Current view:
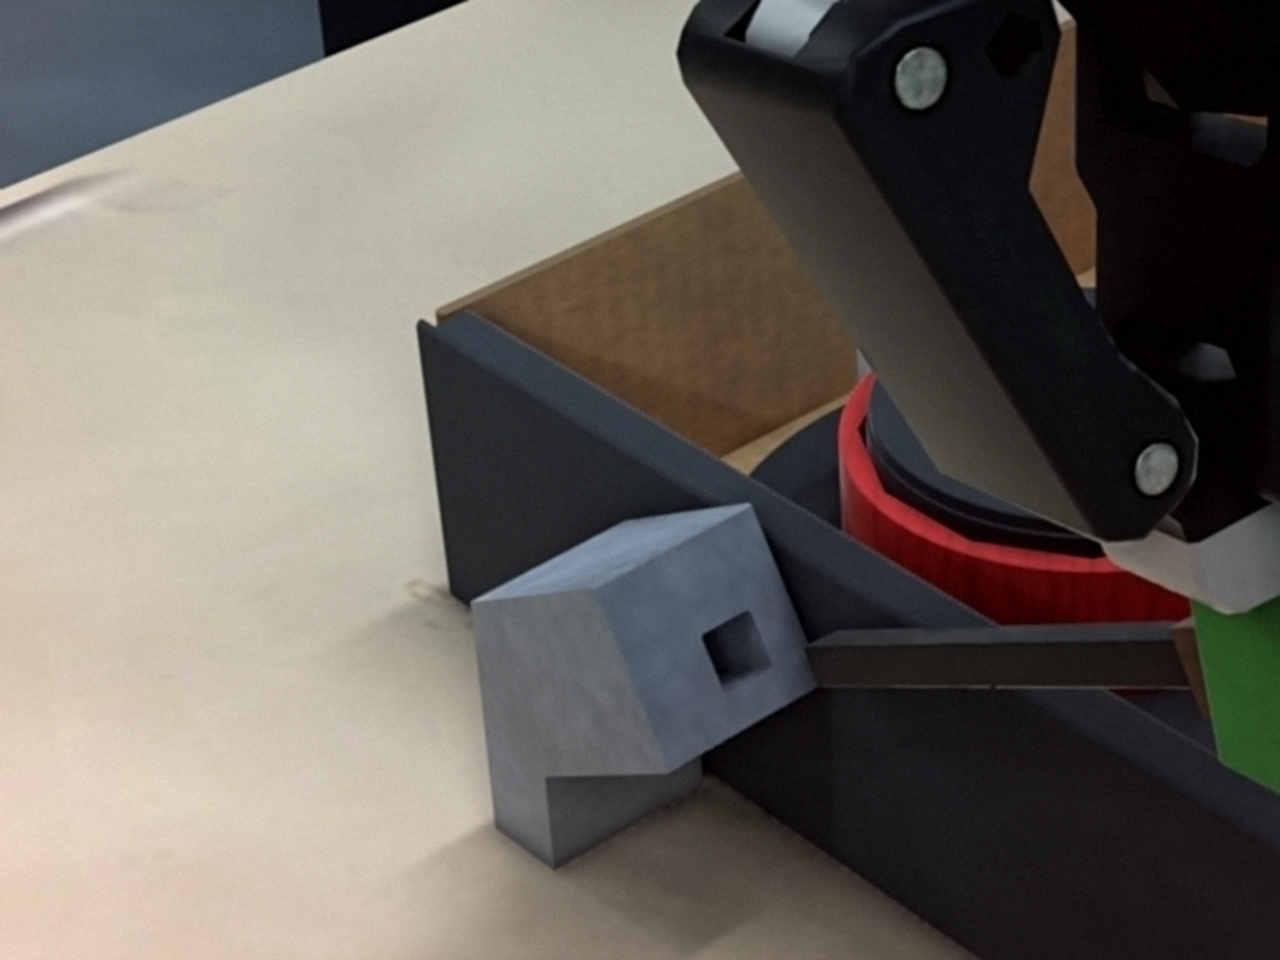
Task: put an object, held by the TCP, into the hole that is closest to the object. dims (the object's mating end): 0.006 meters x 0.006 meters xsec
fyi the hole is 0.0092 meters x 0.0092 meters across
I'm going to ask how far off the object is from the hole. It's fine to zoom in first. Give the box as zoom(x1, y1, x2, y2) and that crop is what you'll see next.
zoom(690, 520, 1020, 850)
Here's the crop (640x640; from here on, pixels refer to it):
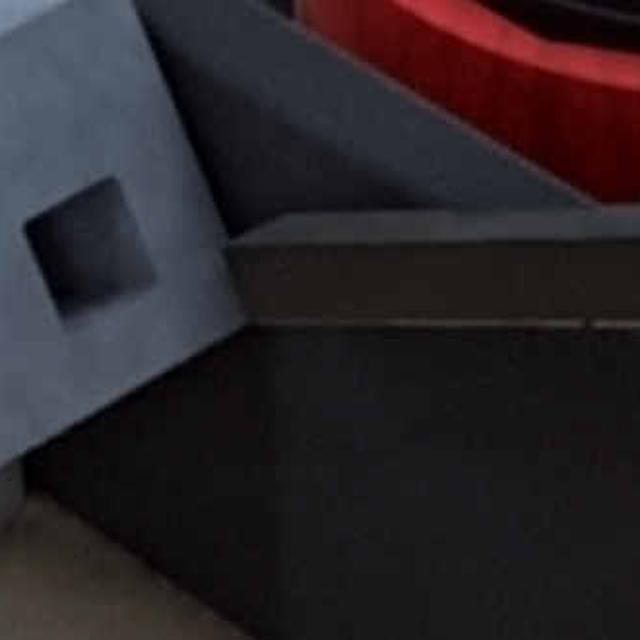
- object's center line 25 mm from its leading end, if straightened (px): (438, 254)
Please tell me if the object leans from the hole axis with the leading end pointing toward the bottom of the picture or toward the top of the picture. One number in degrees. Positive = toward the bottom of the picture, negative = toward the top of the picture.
-1
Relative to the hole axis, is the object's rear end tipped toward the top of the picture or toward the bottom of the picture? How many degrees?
down, 1 deg
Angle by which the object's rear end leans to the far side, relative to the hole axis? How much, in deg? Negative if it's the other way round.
-9
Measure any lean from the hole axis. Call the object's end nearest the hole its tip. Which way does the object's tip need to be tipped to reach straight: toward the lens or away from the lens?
Toward the lens, by 9°.
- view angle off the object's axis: 26 deg
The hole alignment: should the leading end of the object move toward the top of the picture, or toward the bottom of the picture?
up
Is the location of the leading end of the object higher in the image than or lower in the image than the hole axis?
lower
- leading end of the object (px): (233, 269)
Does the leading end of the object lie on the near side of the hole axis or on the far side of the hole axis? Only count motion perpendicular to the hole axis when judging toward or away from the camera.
far side
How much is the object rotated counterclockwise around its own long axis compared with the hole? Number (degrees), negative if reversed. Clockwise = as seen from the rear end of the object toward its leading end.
-2
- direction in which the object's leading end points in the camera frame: [-0.39, 0.05, 0.92]
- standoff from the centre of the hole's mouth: 1.5 cm
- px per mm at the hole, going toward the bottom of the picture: 13.7
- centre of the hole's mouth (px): (91, 255)
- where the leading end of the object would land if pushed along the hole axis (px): (116, 277)
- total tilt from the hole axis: 9 deg
